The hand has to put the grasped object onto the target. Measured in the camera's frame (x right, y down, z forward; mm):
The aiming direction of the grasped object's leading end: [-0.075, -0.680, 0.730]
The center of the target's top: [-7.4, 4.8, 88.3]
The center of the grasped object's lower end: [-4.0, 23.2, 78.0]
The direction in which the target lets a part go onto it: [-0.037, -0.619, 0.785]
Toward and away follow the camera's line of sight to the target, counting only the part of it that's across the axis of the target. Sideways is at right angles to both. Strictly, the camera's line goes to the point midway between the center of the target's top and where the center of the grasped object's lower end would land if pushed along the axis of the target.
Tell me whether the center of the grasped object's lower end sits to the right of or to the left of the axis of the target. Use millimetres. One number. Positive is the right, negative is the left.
3.1

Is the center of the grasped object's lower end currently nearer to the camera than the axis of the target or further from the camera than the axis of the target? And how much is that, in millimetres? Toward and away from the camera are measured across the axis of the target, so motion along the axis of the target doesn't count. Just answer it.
7.9 mm further

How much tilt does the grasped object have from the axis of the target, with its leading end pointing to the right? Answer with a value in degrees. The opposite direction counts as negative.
-2

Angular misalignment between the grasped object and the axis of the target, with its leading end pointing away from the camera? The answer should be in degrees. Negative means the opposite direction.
-5
